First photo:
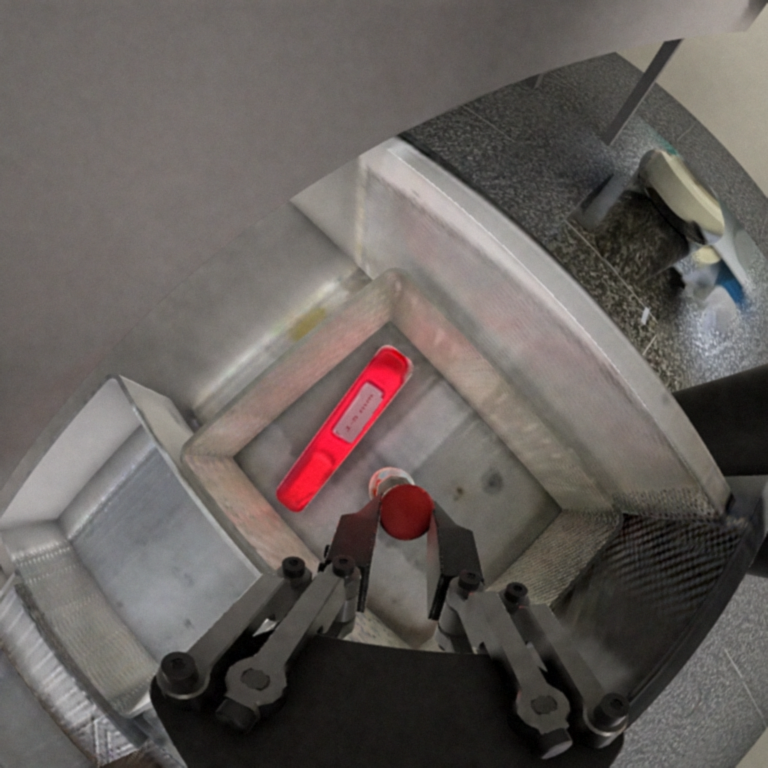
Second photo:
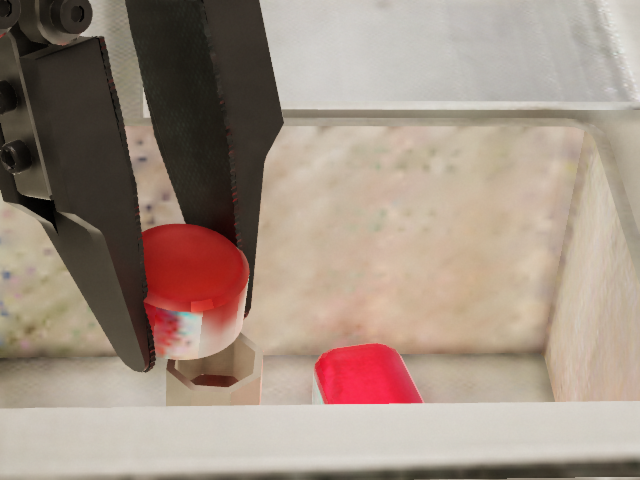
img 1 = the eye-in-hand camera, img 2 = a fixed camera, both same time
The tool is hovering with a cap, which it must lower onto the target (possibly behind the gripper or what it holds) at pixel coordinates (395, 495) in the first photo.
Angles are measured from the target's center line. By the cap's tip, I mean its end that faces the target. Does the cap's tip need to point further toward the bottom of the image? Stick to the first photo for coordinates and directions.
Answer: No
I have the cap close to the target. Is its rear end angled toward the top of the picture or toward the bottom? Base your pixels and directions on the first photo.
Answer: Top
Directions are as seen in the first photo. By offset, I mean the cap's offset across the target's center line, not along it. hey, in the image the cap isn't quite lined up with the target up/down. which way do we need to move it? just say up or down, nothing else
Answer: up
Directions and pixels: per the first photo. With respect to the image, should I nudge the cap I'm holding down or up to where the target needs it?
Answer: up
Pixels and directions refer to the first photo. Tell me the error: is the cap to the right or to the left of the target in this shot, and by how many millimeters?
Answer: To the right, 3.1 millimeters
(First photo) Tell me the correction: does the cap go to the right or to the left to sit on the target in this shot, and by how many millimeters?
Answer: To the left, 3.1 millimeters
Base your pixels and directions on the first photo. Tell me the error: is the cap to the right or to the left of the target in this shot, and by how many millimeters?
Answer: To the right, 3.1 millimeters
